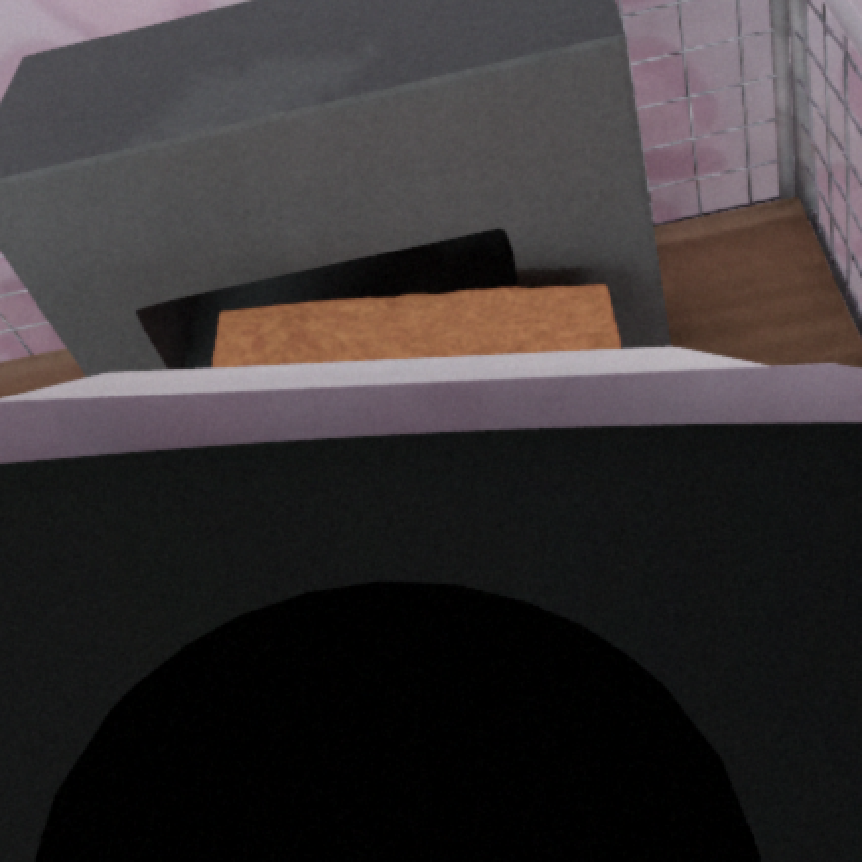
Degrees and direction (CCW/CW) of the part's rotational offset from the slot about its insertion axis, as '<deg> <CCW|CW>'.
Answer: 12 CW
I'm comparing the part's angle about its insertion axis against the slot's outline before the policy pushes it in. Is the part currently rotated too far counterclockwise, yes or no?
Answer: No.
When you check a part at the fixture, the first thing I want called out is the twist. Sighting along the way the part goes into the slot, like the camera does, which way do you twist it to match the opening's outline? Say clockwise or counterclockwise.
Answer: counterclockwise
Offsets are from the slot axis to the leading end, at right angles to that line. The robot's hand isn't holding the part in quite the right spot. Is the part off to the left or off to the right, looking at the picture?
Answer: It's off to the right.
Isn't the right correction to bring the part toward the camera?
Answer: No
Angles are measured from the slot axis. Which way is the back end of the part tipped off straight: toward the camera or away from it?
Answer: The back end is tipped away from the camera.
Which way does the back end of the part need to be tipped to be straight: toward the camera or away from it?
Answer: The back end needs to be tipped toward the camera.
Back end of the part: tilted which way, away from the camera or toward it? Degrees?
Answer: Away from the camera, 4°
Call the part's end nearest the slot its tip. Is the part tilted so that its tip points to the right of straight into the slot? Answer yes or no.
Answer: no
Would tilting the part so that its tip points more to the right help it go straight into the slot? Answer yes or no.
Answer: yes
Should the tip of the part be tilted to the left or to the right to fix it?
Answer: The tip should be tilted to the right.
